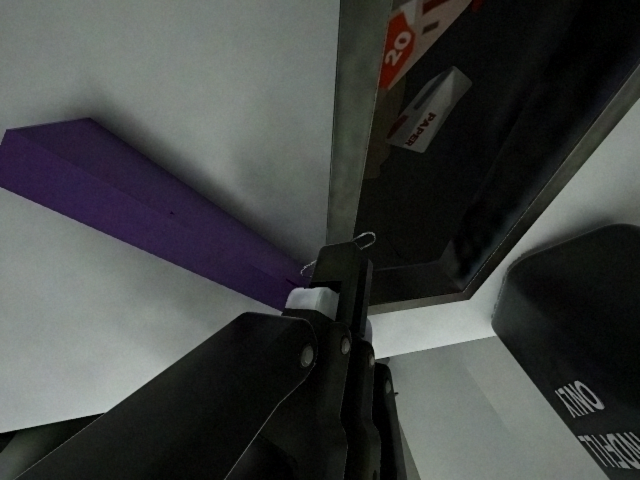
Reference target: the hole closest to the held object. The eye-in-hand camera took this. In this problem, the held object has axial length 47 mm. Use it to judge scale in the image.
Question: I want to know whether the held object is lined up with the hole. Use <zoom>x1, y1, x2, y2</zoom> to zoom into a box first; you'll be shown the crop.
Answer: <zoom>250, 220, 350, 320</zoom>
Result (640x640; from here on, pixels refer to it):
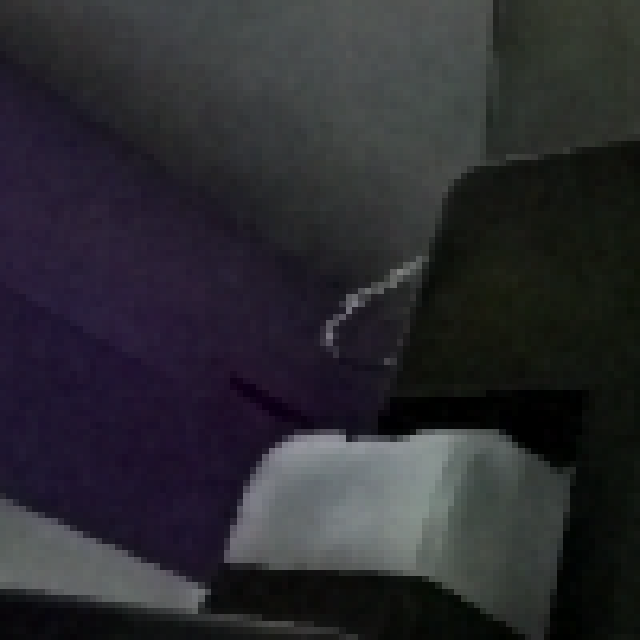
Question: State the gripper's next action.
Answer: Tilt the held object's back end 6° toward the top of the picture, pivoting on its leading end. Shift the held object 2.3 mm to the near side. Then push it straight in.
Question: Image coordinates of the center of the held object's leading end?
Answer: [334, 358]
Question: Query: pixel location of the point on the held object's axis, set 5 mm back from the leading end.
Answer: [379, 334]
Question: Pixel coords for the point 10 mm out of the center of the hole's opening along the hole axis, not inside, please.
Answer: [356, 347]
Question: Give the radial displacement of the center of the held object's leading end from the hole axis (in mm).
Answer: 2.4 mm
